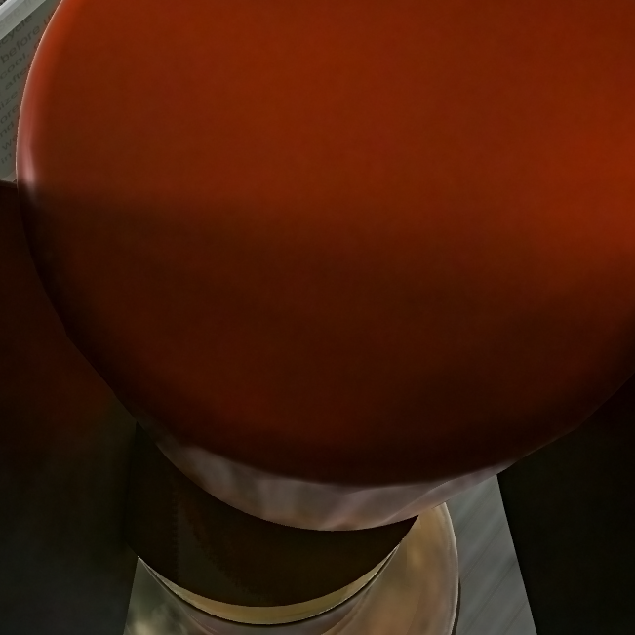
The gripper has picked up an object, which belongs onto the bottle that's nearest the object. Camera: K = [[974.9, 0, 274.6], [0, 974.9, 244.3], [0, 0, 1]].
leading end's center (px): x=331, y=300
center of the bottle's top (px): x=263, y=418
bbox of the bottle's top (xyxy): [87, 255, 441, 605]
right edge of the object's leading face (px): x=553, y=310
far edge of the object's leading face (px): x=337, y=102
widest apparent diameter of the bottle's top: 355 px
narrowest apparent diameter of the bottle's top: 347 px
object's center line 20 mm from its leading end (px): x=361, y=139
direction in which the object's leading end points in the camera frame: [0.00, 0.33, 0.94]
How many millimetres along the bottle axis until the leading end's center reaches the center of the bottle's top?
Hard to tell when looking along the axis: roughly 0 to 8 mm. A look from the side would help.
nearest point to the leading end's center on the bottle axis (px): x=261, y=387
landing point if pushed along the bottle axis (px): x=326, y=340
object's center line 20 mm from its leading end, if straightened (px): x=356, y=95
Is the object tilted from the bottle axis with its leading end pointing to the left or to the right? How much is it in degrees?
left, 1°
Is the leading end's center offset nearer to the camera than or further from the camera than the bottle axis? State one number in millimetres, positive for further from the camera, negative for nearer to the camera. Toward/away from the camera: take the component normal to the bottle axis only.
4.9
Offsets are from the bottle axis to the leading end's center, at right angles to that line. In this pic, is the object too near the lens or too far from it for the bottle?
Too far
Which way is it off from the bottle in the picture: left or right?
Right
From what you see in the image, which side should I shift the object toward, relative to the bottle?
The left
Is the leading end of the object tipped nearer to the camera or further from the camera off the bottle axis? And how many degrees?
further, 5°
